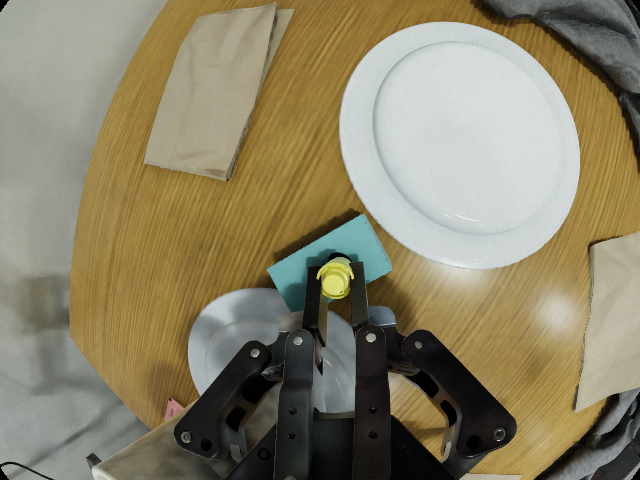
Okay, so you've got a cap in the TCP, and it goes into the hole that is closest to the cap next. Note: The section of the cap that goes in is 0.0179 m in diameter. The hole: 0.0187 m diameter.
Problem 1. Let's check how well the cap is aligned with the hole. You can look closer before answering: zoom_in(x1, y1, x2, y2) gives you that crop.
zoom_in(290, 210, 390, 310)
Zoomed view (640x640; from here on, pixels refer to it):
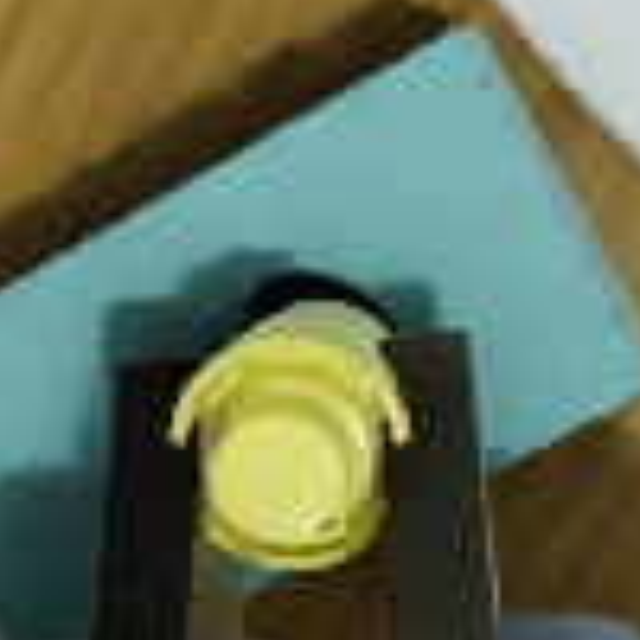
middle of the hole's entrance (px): (304, 375)
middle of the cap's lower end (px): (323, 386)
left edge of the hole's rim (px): (200, 370)
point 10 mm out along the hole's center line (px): (283, 398)
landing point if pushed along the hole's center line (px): (328, 380)
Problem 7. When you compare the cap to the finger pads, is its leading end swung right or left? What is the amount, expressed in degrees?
right, 4°
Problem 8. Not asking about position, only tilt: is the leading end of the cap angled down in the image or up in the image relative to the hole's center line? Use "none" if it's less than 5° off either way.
none
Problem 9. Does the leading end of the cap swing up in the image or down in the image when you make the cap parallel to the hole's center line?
down
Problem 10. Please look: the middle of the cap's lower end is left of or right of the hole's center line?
right
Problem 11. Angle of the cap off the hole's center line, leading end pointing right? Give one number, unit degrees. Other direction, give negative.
-2
